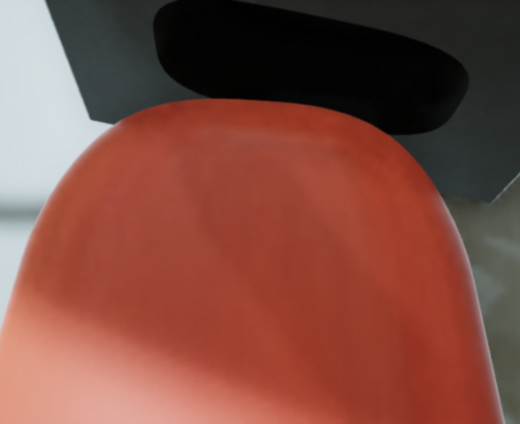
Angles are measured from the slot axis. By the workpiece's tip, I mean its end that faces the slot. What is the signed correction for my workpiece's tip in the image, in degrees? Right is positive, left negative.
10°

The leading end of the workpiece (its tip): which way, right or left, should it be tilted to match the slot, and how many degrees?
Right, 10°

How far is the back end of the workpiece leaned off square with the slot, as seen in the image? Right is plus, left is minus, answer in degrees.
10°

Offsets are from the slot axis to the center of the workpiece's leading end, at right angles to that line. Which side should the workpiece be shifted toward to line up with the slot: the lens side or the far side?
the far side

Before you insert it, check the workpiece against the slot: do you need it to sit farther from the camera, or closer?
Farther

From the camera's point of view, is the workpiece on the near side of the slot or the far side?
The near side.

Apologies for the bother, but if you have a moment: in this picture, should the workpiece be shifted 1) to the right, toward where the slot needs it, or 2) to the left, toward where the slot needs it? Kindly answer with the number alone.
1

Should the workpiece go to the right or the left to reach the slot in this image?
The right
